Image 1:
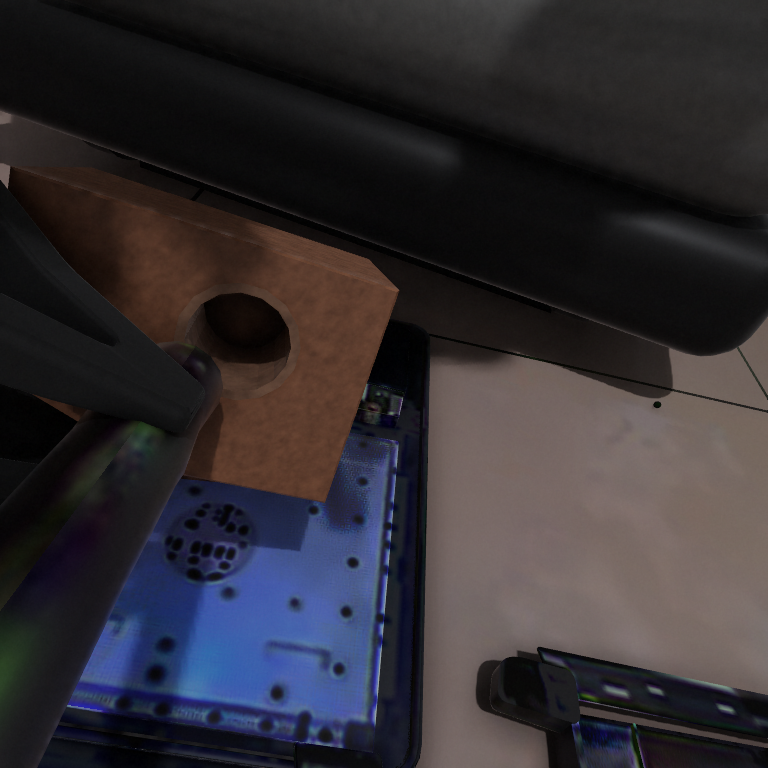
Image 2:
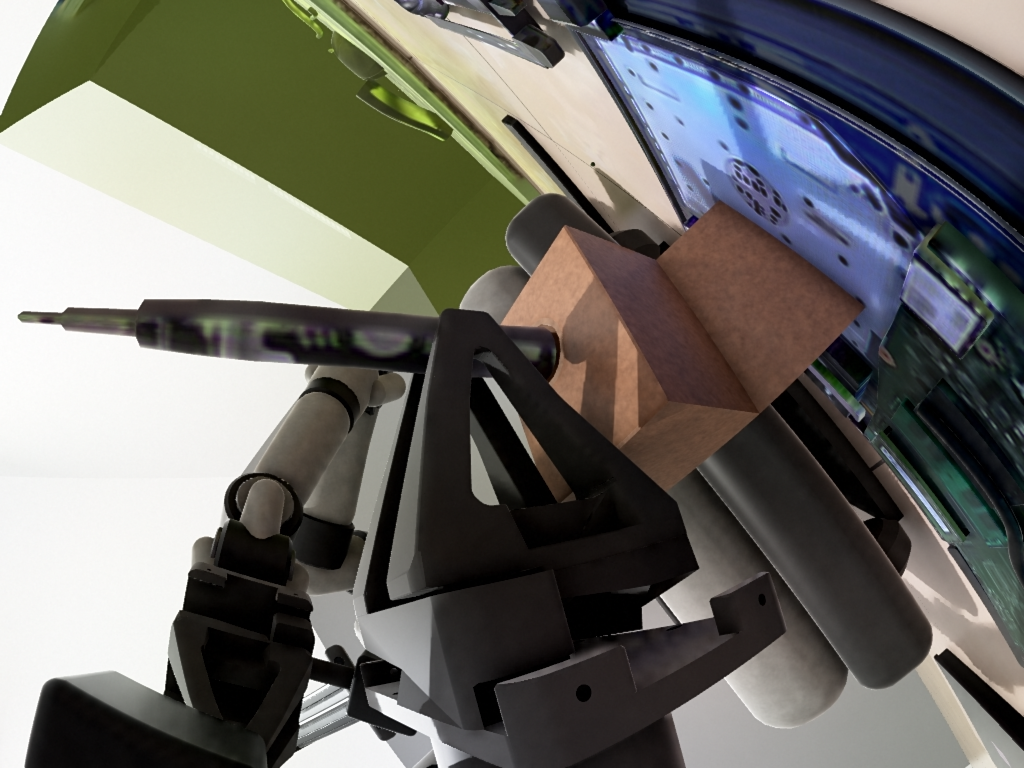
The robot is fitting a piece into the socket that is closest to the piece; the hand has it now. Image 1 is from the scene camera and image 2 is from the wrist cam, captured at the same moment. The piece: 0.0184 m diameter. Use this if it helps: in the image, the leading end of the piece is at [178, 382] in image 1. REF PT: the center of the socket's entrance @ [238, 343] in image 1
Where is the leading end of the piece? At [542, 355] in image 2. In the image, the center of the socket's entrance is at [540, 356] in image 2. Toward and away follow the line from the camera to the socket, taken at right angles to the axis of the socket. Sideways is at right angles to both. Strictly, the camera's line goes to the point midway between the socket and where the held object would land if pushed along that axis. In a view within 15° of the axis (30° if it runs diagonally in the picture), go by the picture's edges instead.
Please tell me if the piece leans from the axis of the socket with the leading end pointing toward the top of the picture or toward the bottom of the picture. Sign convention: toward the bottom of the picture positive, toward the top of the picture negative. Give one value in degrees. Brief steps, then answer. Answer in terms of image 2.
Leading end at [542, 355]
50 mm back along its center line: [392, 342]
If it were straight, that would be at [393, 331]
The difference has a component of 11.1 px toward the bottom of the picture
At about 3.65 px/mm, that's 11.1 / 3.65 = 3.0 mm
Its tail end leans asin(3.0 / 50) = 3° that way, so its leading end points toward the top of the picture
So: -3
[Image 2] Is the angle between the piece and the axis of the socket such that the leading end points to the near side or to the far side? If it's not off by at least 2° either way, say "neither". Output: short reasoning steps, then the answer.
If it were straight, the piece would be seen about 56° from end-on
It's seen about 55° from end-on
Its tail end leans 56 - 55 = 1° to the near side, so its leading end points to the far side
So: neither
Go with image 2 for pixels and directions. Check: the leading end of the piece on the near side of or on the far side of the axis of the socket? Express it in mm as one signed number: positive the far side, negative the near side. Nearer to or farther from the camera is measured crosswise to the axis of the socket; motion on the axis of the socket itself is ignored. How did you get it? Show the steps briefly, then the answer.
Image 2: leading end at [542, 355], socket at [540, 356]
Image 1: leading end at [178, 382], socket at [238, 343]
Let g be the gap along the axis, d the offset away from image 2's camera, and s the offset downward in image 2
s ≈ -0.2 mm
In image 2 it looks -0.7 mm out along the axis: 0.83 g + 0.56 d = -0.7
In image 1 it looks 11.0 mm out along the axis: 0.3 g - 0.63 d - 0.72 s = 11.0
Solving: g = 8.2 mm, d = -13.3 mm
So: -13.3
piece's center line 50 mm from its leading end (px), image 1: [92, 504]
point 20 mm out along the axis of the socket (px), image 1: [231, 373]
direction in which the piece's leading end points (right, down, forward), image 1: [-0.14, -0.31, 0.94]
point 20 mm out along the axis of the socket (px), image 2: [491, 347]
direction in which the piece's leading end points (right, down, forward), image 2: [0.85, 0.05, 0.53]
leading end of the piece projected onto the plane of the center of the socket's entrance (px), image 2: [562, 359]
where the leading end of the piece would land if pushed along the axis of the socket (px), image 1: [185, 369]
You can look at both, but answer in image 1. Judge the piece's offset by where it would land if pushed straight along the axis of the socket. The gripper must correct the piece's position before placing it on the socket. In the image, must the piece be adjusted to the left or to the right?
To the right
